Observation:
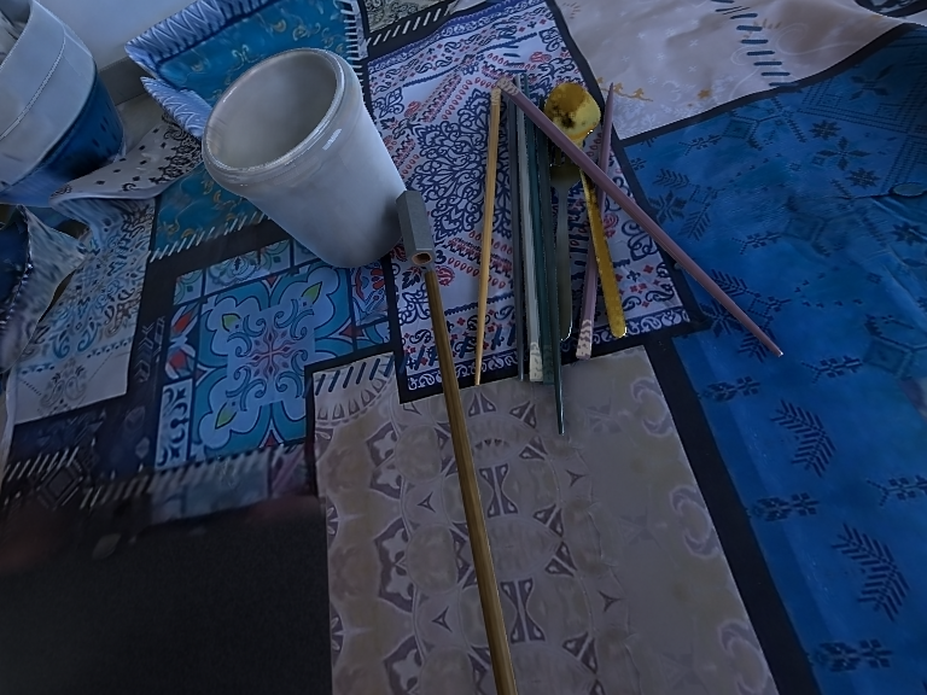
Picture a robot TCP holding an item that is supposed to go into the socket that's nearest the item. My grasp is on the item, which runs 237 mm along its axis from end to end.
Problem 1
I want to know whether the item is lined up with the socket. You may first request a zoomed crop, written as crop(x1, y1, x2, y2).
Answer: crop(360, 210, 490, 340)
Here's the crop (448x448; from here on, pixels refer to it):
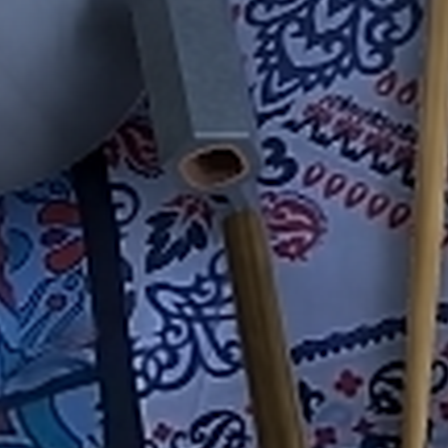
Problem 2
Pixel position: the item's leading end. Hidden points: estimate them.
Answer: (242, 222)
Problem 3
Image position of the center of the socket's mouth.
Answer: (214, 167)
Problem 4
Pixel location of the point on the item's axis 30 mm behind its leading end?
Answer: (267, 363)
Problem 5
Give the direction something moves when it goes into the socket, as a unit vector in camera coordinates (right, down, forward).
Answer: [-0.21, -0.92, 0.35]
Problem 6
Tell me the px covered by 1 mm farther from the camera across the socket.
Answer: 3.5
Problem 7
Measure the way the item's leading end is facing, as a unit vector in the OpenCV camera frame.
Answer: [-0.18, -0.84, 0.52]
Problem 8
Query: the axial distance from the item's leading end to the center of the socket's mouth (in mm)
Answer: 14.3 mm
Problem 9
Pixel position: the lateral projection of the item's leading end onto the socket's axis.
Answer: (228, 236)
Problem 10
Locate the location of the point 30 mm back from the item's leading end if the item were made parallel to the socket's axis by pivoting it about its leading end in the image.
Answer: (275, 380)
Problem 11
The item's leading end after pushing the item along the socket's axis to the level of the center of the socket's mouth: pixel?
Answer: (227, 152)
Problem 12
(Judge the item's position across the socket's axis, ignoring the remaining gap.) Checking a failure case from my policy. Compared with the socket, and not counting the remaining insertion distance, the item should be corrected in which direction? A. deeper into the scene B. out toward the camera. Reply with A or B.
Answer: A
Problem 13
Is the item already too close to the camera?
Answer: Yes
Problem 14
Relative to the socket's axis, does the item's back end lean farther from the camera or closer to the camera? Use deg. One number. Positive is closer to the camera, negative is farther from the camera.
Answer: 11
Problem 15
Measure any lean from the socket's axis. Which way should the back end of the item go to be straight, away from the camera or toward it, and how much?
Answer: Away from the camera, 11 degrees.
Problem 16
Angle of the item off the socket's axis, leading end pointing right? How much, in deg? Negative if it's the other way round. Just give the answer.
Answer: 1
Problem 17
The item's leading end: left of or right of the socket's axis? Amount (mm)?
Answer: right, 2.8 mm
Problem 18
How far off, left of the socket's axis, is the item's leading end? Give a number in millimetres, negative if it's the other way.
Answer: -2.8
